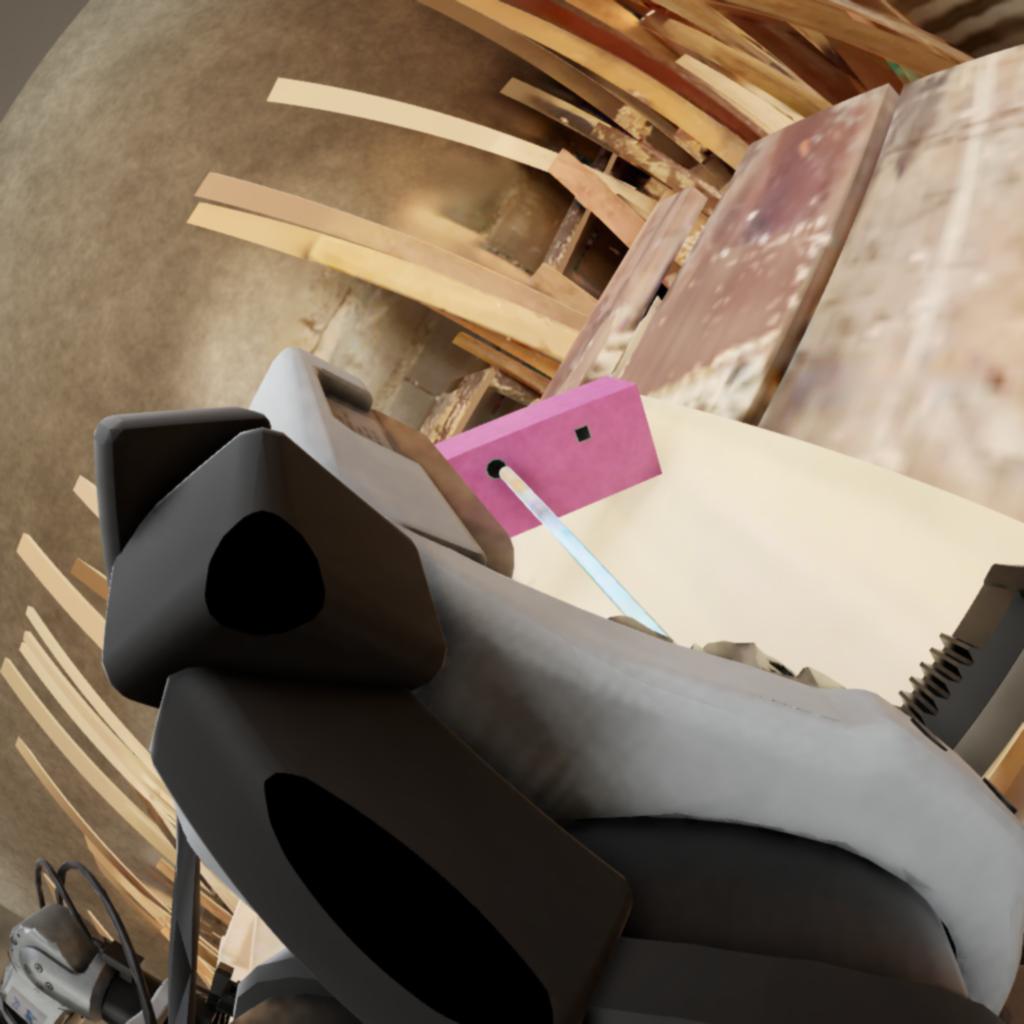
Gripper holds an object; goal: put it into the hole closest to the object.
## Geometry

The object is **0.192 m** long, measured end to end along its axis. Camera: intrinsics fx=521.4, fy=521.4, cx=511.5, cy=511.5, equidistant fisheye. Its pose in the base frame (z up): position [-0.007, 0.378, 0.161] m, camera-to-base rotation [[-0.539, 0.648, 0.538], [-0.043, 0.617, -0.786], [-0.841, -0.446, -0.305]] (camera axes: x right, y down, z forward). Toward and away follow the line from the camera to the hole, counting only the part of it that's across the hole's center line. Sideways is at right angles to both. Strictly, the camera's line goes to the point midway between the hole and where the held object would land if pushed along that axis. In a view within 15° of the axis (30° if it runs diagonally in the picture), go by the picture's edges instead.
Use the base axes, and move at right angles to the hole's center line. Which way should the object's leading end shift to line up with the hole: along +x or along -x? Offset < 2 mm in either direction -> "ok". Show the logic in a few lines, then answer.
Move right ≈ -2.6 mm, along [-0.80, -0.33, -0.49]
Move farther from the camera ≈ -2.6 mm, along [0.46, 0.19, -0.87]
x: -2.6 × -0.8 + -2.6 × 0.46 = 0.9 mm
=> ok
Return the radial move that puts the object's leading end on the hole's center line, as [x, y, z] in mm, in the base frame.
[0.9, 0.4, 3.5]
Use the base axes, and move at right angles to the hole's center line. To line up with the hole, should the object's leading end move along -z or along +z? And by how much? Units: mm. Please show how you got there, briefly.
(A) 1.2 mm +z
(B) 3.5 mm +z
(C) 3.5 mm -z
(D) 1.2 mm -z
Move right ≈ -2.6 mm, along [-0.80, -0.33, -0.49]
Move farther from the camera ≈ -2.6 mm, along [0.46, 0.19, -0.87]
z: -2.6 × -0.49 + -2.6 × -0.87 = 3.5 mm
=> B
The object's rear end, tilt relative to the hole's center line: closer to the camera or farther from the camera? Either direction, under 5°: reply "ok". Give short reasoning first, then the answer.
If it were straight, the object would be seen about 17° from end-on
It's seen about 29° from end-on
Its rear end leans 29 - 17 = 12° farther from the camera, so its leading end points closer to the camera
=> Farther
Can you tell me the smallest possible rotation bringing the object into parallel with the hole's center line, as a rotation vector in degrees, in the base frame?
[12, 5, 0]
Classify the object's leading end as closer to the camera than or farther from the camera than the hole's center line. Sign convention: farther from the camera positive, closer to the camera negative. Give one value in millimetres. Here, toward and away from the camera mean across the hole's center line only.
2.6
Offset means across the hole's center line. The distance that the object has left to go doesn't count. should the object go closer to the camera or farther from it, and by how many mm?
closer to the camera, 2.6 mm
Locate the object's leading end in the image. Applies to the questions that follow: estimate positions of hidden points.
(504, 471)
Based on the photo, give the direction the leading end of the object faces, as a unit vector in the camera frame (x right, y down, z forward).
[-0.34, -0.42, 0.84]
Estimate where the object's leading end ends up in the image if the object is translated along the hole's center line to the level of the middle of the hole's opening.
(503, 470)
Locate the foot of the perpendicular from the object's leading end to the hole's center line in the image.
(497, 469)
